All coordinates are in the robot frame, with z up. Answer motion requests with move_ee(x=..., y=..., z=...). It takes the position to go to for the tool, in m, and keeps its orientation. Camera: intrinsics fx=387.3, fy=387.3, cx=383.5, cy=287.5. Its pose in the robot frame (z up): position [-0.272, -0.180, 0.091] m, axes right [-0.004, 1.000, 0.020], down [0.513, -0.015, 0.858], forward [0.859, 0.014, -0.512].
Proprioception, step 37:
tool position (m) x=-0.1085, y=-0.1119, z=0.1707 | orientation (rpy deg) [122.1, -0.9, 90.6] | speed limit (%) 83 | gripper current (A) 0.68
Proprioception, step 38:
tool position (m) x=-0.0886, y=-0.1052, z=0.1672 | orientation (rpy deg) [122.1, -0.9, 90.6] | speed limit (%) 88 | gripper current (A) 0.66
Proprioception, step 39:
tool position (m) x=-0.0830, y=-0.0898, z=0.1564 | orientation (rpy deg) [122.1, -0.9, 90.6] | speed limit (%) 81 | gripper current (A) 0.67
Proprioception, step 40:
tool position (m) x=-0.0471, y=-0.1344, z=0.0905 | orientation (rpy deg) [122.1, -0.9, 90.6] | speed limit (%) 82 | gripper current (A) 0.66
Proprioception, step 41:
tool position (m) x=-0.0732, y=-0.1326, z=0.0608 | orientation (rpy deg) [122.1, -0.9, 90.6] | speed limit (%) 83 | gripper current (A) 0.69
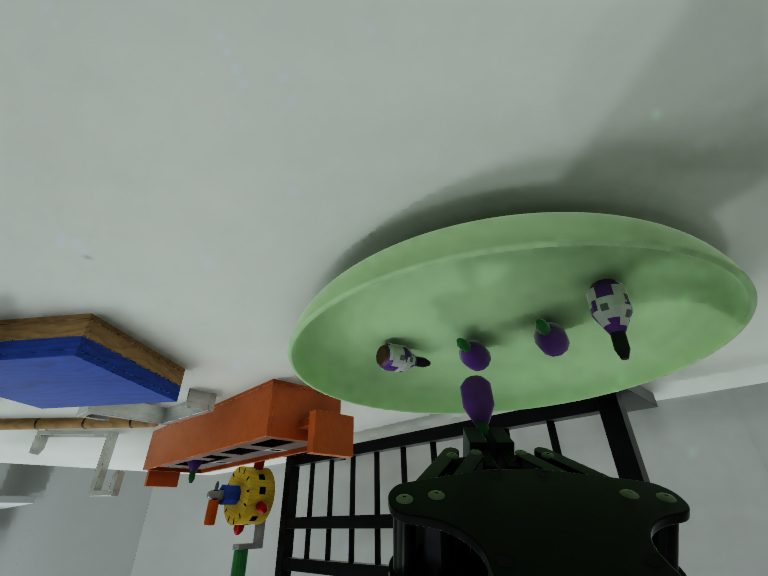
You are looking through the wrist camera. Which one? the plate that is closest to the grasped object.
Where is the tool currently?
x=-0.0732, y=-0.1326, z=0.0608
